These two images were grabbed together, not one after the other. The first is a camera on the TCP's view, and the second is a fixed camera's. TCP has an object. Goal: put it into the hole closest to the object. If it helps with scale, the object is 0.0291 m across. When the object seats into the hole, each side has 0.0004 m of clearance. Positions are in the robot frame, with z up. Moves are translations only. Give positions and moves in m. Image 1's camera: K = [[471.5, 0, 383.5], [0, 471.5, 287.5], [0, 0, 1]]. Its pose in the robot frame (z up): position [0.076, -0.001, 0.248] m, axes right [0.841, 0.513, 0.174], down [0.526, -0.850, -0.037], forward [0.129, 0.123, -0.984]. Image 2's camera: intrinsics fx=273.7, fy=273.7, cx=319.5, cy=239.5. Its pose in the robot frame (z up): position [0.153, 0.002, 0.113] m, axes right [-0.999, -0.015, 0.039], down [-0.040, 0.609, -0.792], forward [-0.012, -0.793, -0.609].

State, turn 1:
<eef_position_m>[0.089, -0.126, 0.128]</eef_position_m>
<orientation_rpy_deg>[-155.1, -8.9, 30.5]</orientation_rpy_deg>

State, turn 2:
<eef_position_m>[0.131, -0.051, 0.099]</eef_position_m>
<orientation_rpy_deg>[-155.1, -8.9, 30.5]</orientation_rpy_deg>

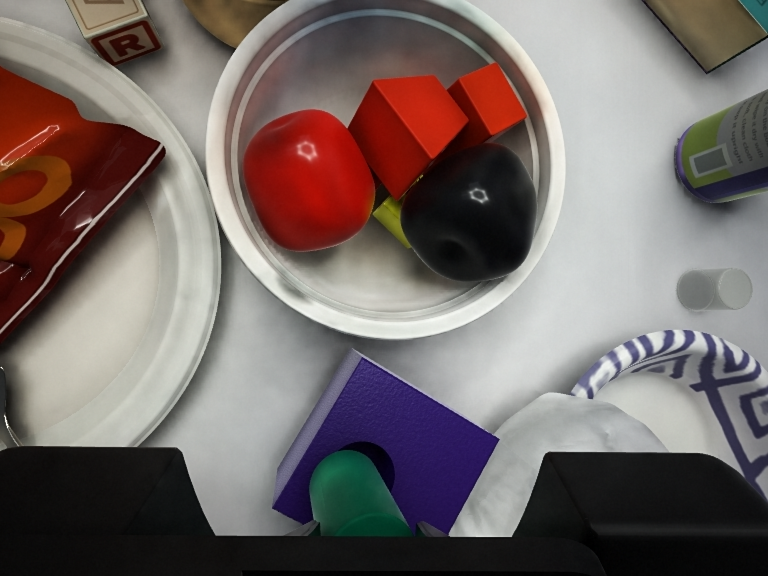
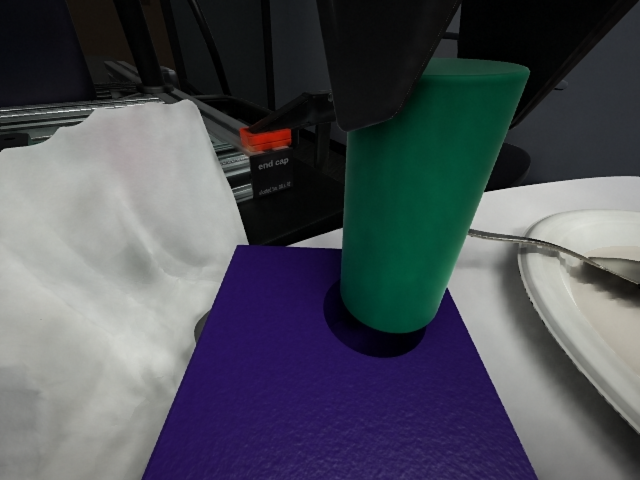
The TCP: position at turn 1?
[0.089, -0.126, 0.128]
